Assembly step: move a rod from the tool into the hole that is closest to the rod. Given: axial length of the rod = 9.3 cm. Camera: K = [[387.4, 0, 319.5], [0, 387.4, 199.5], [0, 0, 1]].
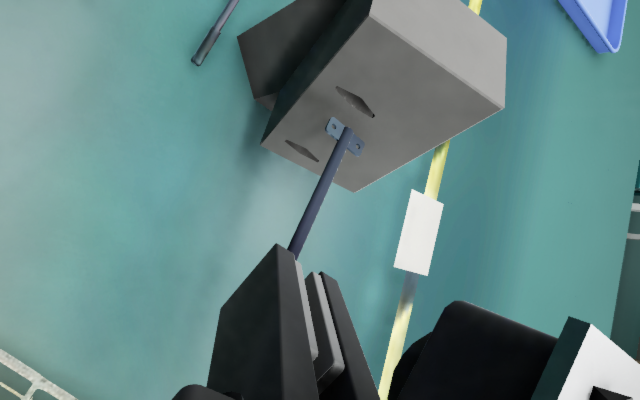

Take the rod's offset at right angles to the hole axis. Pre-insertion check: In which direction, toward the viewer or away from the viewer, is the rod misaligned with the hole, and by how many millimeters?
Away from the viewer, 3.9 mm

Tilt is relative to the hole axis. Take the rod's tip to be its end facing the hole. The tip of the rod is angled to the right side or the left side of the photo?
It is angled to the right side.

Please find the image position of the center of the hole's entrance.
(356, 101)

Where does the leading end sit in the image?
(348, 129)

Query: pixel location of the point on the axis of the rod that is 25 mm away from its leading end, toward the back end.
(326, 179)

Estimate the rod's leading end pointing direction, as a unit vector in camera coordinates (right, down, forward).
[0.37, -0.82, 0.44]

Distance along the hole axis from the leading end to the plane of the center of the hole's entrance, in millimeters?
11.4 mm

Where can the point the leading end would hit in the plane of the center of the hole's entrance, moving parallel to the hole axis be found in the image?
(354, 108)
